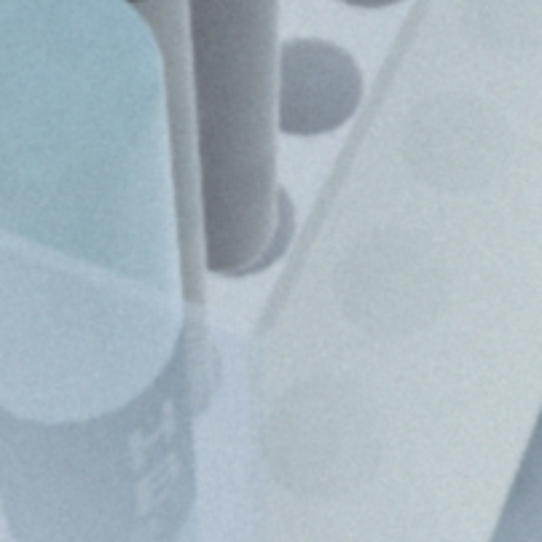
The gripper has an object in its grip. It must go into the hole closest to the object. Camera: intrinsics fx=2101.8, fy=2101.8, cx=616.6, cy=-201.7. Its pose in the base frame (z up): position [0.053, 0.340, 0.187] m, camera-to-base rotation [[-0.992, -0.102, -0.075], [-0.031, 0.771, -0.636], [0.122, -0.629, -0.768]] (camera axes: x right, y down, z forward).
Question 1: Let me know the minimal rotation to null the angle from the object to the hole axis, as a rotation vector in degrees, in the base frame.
[-6, 0, 0]

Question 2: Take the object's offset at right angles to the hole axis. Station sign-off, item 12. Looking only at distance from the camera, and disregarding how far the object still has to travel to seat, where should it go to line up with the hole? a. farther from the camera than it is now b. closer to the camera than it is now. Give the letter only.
a

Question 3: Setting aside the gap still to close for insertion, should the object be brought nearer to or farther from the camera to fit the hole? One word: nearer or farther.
farther
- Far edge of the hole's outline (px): [233, 167]
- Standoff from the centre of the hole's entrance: 3.3 mm

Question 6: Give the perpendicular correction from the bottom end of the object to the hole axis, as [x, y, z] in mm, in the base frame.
[-0.7, -2.8, 0.0]

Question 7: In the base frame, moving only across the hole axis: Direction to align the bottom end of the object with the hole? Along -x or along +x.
-x

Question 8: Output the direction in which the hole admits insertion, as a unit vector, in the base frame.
[0.00, 0.00, -1.00]
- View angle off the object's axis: 33.4°
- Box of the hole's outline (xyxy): [174, 167, 296, 277]
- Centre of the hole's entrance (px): [236, 221]
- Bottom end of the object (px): [221, 232]

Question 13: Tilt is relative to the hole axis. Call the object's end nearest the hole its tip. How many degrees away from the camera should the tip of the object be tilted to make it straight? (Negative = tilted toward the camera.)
5.9°

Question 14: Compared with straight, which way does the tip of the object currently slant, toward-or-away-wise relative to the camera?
Toward the camera
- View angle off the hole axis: 27.8°
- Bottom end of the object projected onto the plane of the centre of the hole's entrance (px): [222, 252]
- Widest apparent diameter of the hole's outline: 123 px
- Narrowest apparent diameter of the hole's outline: 108 px
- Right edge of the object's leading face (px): [276, 229]
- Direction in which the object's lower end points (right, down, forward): [-0.12, 0.71, 0.70]
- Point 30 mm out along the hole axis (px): [228, 16]
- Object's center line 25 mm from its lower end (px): [218, 32]
